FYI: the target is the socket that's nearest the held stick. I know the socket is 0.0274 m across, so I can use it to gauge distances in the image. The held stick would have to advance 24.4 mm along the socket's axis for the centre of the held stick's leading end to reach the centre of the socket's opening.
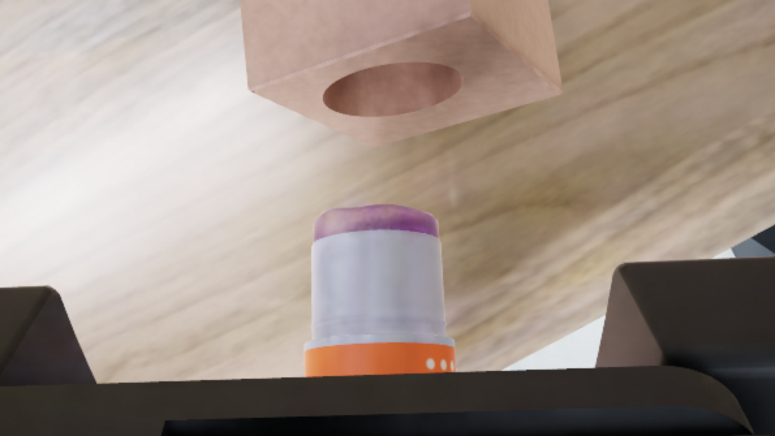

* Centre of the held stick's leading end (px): x=374, y=215
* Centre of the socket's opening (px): x=392, y=91
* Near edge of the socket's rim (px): x=390, y=63
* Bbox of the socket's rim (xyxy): [322, 61, 462, 116]
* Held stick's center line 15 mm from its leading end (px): x=376, y=293
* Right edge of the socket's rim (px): x=463, y=81
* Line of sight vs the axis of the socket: 69°
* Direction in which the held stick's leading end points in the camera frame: [-0.02, -0.98, 0.22]
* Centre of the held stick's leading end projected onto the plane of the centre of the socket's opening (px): x=360, y=94

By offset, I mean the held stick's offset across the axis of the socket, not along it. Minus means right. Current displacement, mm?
6.3 mm

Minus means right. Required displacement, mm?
-6.3 mm

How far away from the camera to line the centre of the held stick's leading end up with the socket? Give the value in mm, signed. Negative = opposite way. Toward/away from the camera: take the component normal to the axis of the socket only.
0.8

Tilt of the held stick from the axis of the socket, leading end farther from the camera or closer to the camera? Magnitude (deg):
1° farther
